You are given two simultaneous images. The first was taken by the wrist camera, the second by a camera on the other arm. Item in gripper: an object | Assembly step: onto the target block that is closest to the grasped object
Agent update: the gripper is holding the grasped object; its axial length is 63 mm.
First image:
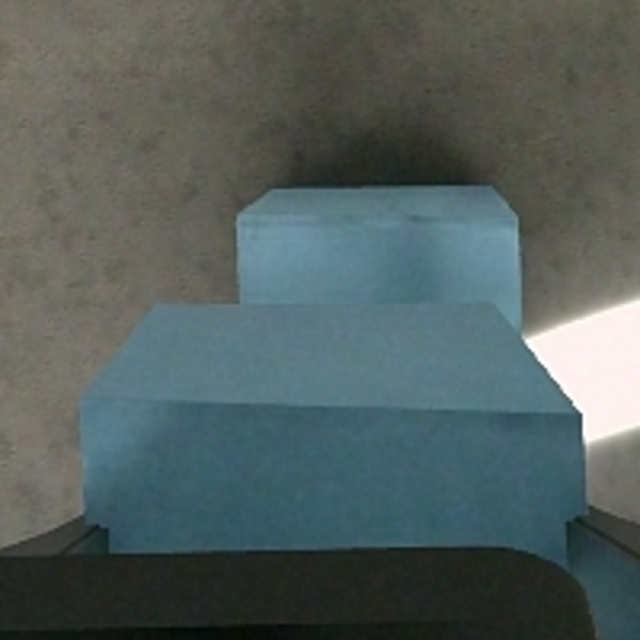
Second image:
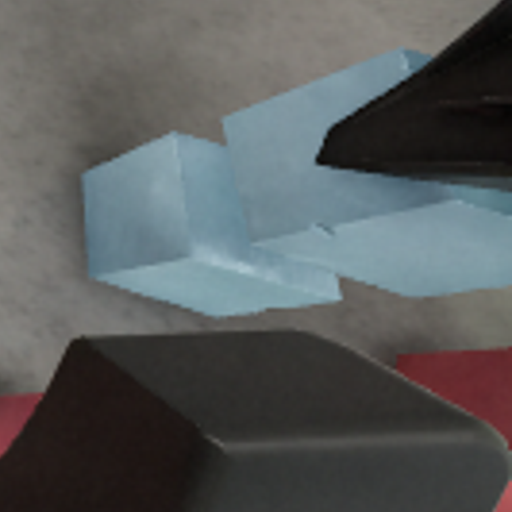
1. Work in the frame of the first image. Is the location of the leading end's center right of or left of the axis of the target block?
left
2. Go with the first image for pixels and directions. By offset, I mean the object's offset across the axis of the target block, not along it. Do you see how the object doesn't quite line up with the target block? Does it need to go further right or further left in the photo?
It needs to go further right.
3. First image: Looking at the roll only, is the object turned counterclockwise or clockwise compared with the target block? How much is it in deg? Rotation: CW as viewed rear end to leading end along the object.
0°
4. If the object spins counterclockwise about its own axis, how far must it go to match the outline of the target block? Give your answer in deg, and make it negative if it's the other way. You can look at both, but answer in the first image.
0
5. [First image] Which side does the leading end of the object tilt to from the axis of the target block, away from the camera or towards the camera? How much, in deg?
away, 2°
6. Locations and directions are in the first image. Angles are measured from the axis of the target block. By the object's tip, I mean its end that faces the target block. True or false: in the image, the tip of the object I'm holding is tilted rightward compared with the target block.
False
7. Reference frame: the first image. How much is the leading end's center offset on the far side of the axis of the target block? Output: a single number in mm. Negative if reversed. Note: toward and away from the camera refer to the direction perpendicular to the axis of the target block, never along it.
10.4
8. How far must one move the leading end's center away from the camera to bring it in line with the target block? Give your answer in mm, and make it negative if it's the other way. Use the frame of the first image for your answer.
-10.4
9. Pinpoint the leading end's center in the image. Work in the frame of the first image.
(327, 472)
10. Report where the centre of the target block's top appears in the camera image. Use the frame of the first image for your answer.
(380, 369)
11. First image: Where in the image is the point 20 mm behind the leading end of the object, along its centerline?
(328, 517)
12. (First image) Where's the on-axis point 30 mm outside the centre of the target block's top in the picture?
(376, 416)
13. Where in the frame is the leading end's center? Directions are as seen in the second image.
(309, 202)
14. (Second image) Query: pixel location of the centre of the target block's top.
(253, 211)
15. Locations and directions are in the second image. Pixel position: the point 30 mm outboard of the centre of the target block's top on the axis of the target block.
(323, 190)
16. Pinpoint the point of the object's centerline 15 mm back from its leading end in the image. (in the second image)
(353, 191)
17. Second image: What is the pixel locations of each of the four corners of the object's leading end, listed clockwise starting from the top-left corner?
(221, 117), (368, 163), (410, 299), (247, 246)
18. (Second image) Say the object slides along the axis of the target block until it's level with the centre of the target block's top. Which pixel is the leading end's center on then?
(235, 223)
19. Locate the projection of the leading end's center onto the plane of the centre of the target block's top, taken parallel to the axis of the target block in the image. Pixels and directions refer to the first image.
(339, 413)
